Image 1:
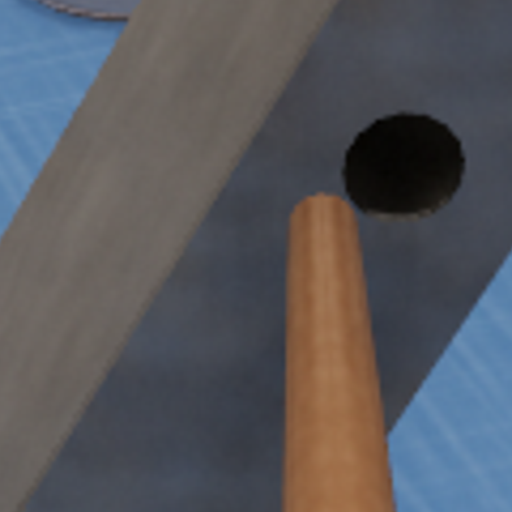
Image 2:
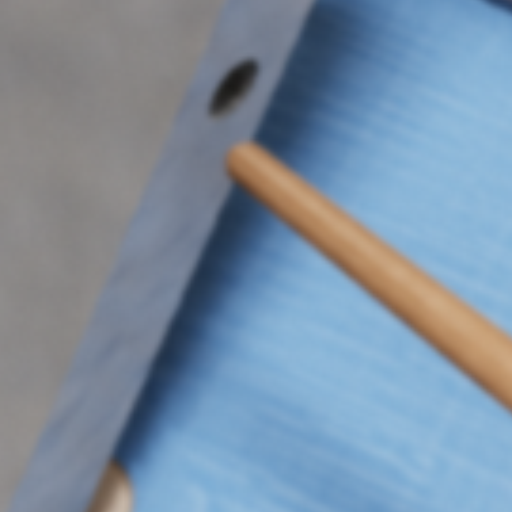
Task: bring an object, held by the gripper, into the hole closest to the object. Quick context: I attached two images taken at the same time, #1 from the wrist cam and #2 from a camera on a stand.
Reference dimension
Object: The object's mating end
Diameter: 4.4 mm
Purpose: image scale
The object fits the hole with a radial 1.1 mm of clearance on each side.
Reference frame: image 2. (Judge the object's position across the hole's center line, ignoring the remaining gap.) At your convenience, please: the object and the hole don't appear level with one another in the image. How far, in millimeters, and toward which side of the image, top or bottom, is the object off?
Toward the bottom, 5 mm
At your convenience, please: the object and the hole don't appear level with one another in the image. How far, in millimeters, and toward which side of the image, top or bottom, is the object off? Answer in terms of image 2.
Toward the bottom, 5 mm
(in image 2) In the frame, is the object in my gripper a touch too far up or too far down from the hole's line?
down
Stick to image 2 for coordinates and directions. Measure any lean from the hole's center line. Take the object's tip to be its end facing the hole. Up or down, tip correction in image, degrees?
Down 3.2°
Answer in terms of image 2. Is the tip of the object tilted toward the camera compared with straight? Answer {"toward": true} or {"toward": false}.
{"toward": false}
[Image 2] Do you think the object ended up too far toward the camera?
Yes
